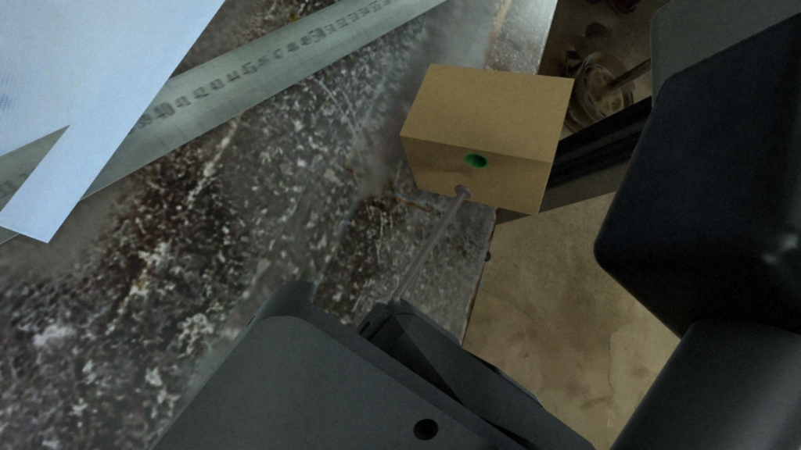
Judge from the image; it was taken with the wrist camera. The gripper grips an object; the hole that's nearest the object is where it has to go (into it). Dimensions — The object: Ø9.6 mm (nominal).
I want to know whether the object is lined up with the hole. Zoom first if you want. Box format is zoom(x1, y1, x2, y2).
zoom(390, 150, 520, 280)
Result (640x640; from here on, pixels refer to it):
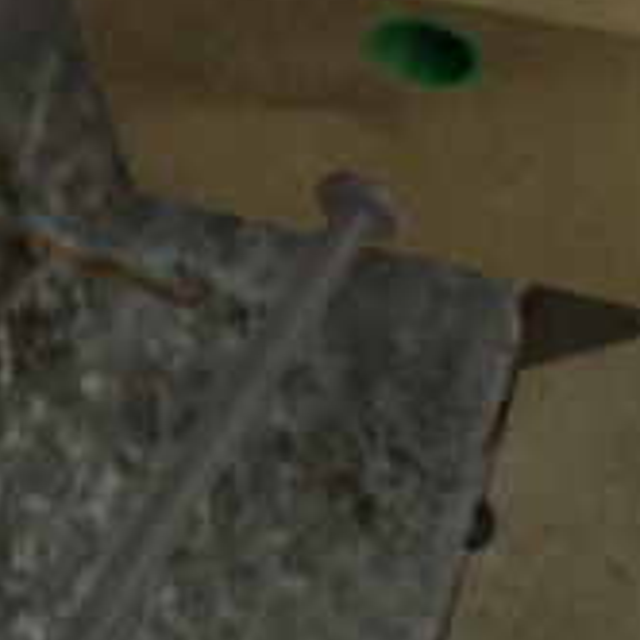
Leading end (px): (369, 194)
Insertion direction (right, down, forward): [0.35, -0.88, 0.32]
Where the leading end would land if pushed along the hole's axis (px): (403, 94)
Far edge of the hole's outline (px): (415, 79)
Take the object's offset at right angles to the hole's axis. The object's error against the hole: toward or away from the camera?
Away
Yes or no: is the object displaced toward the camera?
No
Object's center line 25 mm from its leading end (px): (248, 385)
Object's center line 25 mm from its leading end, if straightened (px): (294, 409)
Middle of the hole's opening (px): (424, 53)
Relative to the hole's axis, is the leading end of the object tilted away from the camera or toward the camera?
Away
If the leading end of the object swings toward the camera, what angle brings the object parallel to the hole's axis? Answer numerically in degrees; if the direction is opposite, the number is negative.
2
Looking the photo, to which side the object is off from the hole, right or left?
Left
